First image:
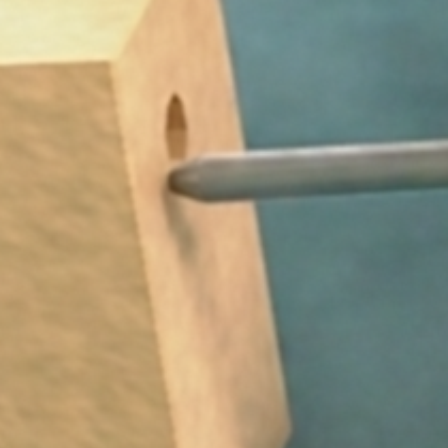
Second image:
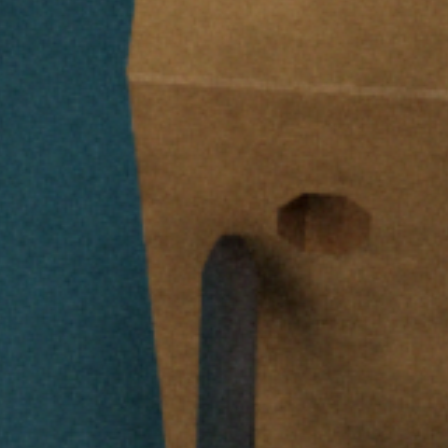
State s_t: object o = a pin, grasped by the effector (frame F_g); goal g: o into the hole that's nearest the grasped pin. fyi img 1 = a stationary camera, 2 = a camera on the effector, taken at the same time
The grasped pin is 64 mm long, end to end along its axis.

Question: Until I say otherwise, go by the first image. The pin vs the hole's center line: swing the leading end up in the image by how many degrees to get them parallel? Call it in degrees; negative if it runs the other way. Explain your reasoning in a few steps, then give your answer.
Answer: Leading end at (168, 181)
20 mm back along its center line: (348, 171)
If it were straight, that would be at (346, 176)
The difference has a component of 4.8 px up in the image
At about 9.26 px/mm, that's 4.8 / 9.26 = 0.5 mm
Its back end leans asin(0.5 / 20) = 1° that way, so its leading end points down in the image
Final answer: 1
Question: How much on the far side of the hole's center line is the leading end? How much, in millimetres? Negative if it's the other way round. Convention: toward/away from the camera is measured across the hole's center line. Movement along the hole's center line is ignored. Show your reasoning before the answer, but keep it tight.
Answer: The first image: leading end at (168, 181), hole at (176, 132)
The second image: leading end at (230, 240), hole at (323, 224)
Let g be the gap along the axis, d the offset away from the first image's camera, and s the offset downward in the first image
s ≈ 5.3 mm
In the first image it looks -1.0 mm out along the axis: 0.96 g + 0.28 d = -1.0
In the second image it looks -8.2 mm across the axis (right is positive): 0.91 d - 0.42 s = -8.2
Solving: g = 0.9 mm, d = -6.6 mm
Final answer: -6.6
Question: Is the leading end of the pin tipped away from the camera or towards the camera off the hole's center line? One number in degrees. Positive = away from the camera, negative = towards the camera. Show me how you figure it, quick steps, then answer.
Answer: If it were straight, the pin would be seen about 73° from end-on
It's seen about 76° from end-on
Its back end leans 76 - 73 = 3° away from the camera, so its leading end points towards the camera
Final answer: -3
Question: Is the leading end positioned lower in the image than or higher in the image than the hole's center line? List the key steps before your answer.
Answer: Leading end at (168, 181), hole at (176, 132)
Gap along the axis ≈ 1.0 mm
Pushed straight in, it lands at (160, 181)
Its miss has a component of 48.5 px down in the image
Scale that way ≈ 9.13 px/mm
Offset = 48.5 / 9.13 = 5.3 mm
Final answer: lower
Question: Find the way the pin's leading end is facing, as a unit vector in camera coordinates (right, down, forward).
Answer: [-0.96, 0.05, 0.26]
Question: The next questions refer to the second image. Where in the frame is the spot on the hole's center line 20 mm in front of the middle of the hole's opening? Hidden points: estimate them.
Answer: (308, 418)
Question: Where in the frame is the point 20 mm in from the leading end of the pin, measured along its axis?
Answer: (226, 434)
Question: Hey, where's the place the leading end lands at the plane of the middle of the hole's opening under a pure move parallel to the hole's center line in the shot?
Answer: (231, 231)
